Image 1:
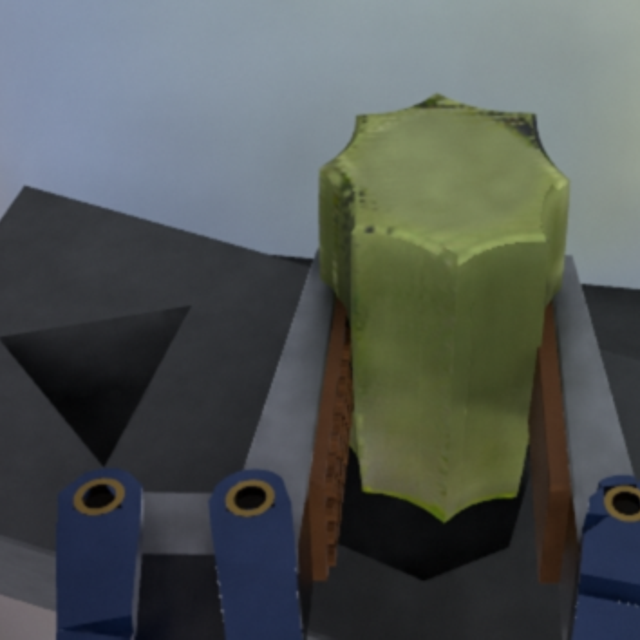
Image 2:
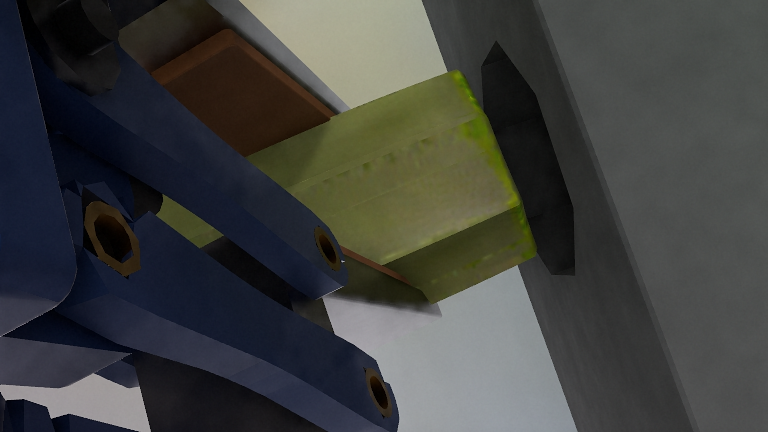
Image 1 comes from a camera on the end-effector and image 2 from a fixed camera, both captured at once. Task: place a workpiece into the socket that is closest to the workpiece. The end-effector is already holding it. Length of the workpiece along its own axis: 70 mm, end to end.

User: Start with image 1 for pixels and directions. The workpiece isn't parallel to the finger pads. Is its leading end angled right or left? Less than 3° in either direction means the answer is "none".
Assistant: none
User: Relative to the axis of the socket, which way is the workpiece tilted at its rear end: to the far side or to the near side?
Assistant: far side
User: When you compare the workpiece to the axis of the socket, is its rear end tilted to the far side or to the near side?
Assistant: far side
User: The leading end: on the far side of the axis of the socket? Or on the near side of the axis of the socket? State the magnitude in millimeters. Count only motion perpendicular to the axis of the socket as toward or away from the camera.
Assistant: far side, 4.3 mm
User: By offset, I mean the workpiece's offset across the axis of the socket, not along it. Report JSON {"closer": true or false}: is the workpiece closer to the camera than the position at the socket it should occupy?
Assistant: {"closer": false}
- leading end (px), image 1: x=441, y=435
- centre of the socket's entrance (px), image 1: x=422, y=462
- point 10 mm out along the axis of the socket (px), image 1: x=423, y=440
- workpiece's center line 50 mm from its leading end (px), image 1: x=448, y=258
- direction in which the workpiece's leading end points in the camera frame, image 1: [-0.08, 0.72, 0.69]
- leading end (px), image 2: x=497, y=161
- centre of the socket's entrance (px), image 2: x=523, y=162
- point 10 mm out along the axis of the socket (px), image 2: x=472, y=179
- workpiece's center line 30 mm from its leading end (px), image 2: x=353, y=222
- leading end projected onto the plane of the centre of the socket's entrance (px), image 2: x=513, y=156
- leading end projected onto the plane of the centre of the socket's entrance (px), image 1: x=440, y=442
